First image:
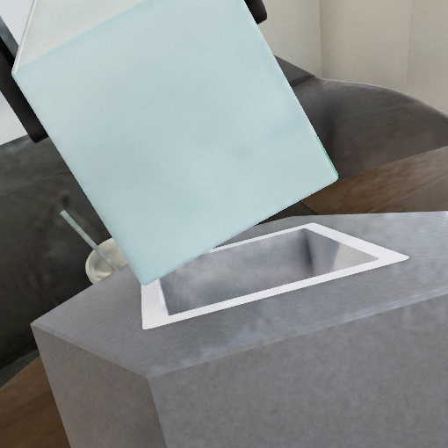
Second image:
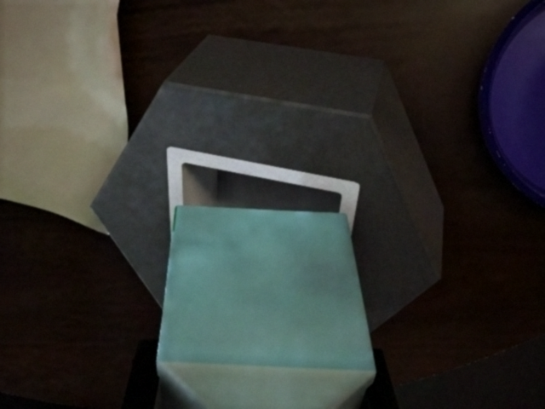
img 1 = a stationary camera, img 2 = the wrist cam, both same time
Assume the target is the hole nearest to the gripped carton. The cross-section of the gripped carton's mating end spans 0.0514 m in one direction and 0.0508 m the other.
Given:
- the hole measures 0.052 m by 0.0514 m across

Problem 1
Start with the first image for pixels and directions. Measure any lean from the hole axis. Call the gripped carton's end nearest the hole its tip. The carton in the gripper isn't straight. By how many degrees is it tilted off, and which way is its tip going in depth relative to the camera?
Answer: 5°, tip toward the camera

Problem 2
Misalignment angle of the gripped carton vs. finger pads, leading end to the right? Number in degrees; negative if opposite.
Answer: 1

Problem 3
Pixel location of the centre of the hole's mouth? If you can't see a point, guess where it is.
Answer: (248, 263)

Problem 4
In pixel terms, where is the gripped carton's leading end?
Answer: (229, 230)

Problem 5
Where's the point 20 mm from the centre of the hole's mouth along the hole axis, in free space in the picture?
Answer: (232, 192)

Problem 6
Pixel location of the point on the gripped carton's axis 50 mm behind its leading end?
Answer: (135, 63)

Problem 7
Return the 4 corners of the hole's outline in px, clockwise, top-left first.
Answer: (153, 267), (304, 227), (381, 258), (163, 318)

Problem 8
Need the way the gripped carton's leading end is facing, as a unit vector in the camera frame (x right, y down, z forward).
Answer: [0.50, 0.86, 0.11]

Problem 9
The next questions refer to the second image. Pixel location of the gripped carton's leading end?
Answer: (257, 264)

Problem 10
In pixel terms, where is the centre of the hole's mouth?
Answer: (256, 242)

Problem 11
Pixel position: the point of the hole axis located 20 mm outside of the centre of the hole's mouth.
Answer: (239, 281)

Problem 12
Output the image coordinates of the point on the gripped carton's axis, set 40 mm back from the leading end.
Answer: (258, 375)

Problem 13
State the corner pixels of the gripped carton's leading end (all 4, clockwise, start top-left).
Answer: (174, 203), (346, 208), (325, 314), (181, 311)

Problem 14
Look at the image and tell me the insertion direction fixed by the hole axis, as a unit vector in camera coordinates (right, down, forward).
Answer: [0.24, -0.56, 0.79]

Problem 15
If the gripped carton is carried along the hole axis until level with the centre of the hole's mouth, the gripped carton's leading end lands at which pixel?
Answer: (265, 244)

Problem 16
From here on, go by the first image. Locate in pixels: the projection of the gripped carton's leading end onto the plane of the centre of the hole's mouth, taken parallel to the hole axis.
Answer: (237, 266)

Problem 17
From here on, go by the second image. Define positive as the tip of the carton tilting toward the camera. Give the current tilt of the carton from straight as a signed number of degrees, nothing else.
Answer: 3
